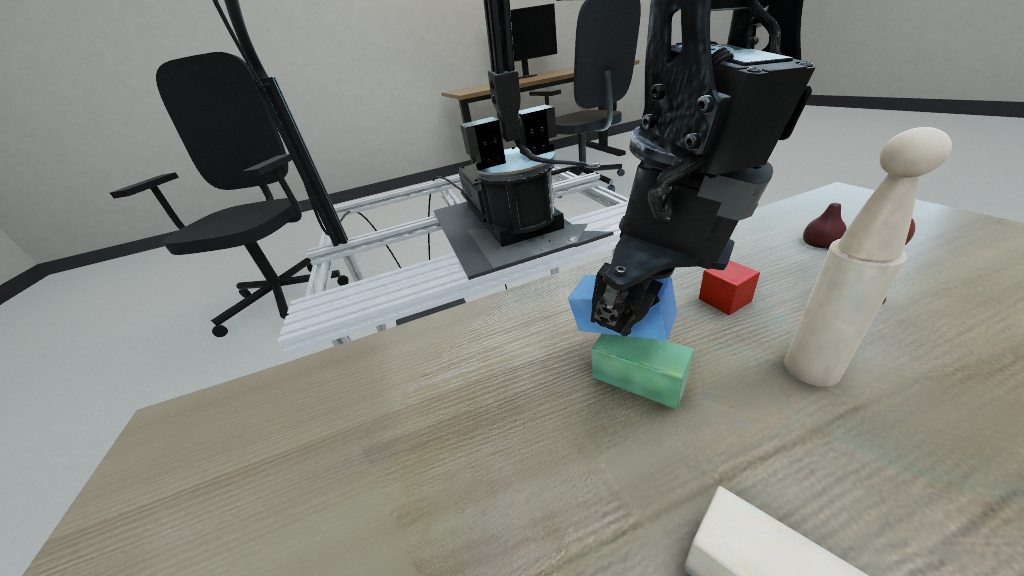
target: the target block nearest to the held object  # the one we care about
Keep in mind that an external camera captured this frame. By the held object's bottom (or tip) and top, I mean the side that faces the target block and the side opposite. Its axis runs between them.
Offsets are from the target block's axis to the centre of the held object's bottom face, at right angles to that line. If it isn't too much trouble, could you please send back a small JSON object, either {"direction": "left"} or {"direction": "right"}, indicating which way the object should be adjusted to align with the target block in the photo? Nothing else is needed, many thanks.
{"direction": "right"}
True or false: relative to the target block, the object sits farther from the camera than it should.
True
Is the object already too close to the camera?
No
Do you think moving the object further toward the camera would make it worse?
No
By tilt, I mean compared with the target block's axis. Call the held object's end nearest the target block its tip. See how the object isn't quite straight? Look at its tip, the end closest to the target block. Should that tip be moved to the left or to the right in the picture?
Left
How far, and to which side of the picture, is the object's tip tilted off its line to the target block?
12.7° to the right
